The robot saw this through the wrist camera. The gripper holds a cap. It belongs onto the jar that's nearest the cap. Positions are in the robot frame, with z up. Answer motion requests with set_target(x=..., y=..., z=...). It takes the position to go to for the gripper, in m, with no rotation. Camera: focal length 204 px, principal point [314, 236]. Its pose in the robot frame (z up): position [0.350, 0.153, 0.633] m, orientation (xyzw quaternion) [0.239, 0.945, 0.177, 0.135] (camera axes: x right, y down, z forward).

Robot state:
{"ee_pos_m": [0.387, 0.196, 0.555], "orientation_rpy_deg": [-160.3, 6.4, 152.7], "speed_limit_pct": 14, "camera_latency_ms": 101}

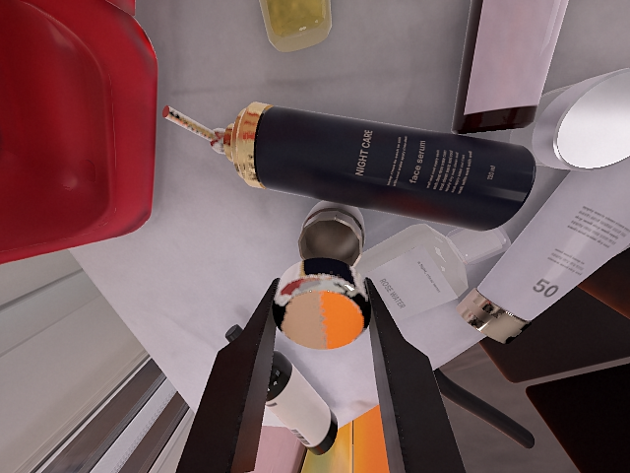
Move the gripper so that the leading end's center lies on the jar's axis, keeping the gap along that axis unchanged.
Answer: set_target(x=0.382, y=0.188, z=0.555)
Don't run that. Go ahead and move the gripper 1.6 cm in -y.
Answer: set_target(x=0.387, y=0.180, z=0.555)
